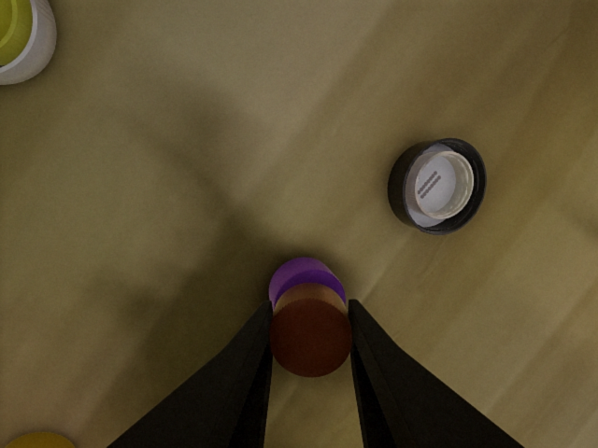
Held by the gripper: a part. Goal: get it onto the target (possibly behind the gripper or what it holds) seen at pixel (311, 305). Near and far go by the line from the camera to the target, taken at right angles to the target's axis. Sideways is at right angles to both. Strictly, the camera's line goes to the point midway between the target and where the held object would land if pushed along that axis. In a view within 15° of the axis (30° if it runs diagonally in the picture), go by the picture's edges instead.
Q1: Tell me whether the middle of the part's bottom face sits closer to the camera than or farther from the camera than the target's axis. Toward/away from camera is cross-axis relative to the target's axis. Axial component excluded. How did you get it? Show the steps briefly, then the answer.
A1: Leading end at (310, 317), target at (311, 305)
Gap along the axis ≈ 5.7 mm
Pushed straight on, it lands at (306, 310)
Its miss has a component of 2.4 px farther from the camera
Scale that way ≈ 2.1 px/mm
Offset = 2.4 / 2.1 = 1.1 mm
Answer: farther
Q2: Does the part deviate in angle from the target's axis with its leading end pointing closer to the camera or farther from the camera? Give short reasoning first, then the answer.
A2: Leading end at (310, 317)
10 mm back along its center line: (310, 330)
If it were straight, that would be at (317, 331)
The difference has a component of 4.4 px closer to the camera
At about 2.34 px/mm, that's 4.4 / 2.34 = 1.9 mm
Its rear end leans asin(1.9 / 10) = 11° that way, so its leading end points farther from the camera
Answer: farther
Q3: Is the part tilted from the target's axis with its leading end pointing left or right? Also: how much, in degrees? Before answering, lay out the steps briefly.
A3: Leading end at (310, 317)
10 mm back along its center line: (310, 330)
If it were straight, that would be at (317, 331)
The difference has a component of 5.6 px left
At about 2.75 px/mm, that's 5.6 / 2.75 = 2.0 mm
Its rear end leans asin(2.0 / 10) = 12° that way, so its leading end points right
Answer: right, 12 degrees
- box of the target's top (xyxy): [274, 269, 346, 338]
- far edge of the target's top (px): (326, 333)
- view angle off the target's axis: 32 degrees
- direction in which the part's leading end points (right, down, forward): [0.04, -0.13, 0.99]
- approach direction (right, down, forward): [-0.23, -0.21, 0.95]
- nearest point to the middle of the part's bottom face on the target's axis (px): (315, 312)
